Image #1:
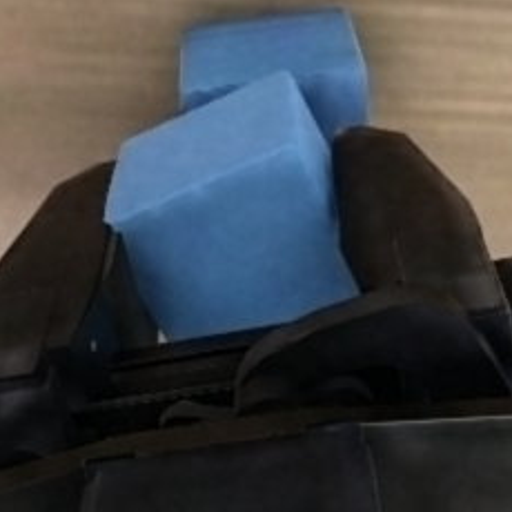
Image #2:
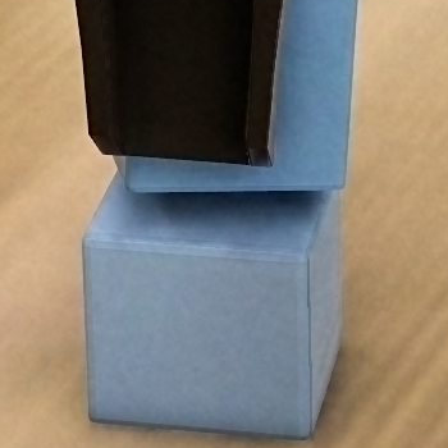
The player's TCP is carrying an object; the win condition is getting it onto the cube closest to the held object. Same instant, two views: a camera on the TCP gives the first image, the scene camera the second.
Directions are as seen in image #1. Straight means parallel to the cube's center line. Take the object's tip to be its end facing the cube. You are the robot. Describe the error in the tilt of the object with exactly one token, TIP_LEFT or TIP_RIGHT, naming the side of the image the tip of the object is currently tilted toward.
TIP_RIGHT
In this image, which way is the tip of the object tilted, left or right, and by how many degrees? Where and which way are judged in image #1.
Right, 4 degrees
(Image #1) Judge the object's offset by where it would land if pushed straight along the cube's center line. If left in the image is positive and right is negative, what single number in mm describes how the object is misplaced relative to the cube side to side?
+6 mm
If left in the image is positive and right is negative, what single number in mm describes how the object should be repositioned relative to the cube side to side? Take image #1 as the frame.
-6 mm
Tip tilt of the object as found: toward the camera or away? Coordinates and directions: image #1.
As found, the tip is tilted 3° away from the camera.
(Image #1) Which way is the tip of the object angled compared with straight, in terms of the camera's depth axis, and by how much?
Away from the camera, 3°
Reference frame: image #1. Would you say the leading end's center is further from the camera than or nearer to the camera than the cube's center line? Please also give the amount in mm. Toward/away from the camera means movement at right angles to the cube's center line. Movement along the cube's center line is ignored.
1 mm further
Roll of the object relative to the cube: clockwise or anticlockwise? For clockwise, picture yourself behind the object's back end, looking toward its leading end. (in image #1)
Anticlockwise
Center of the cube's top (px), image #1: (280, 160)
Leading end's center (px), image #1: (242, 179)
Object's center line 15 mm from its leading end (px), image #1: (240, 226)
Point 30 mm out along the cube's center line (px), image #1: (299, 266)
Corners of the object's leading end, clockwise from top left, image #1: (117, 143), (287, 65), (364, 215), (201, 284)
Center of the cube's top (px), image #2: (213, 195)
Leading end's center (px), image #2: (217, 151)
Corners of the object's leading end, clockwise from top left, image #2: (93, 113), (303, 112), (348, 190), (124, 193)
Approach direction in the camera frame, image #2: [0.01, 0.93, 0.37]
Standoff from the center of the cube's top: 3 mm
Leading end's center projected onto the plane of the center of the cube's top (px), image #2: (217, 175)
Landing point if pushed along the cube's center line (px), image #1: (241, 169)
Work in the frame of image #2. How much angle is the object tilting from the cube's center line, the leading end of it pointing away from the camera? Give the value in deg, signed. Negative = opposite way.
-3
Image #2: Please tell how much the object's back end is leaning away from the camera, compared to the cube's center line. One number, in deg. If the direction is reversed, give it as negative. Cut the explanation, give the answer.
3
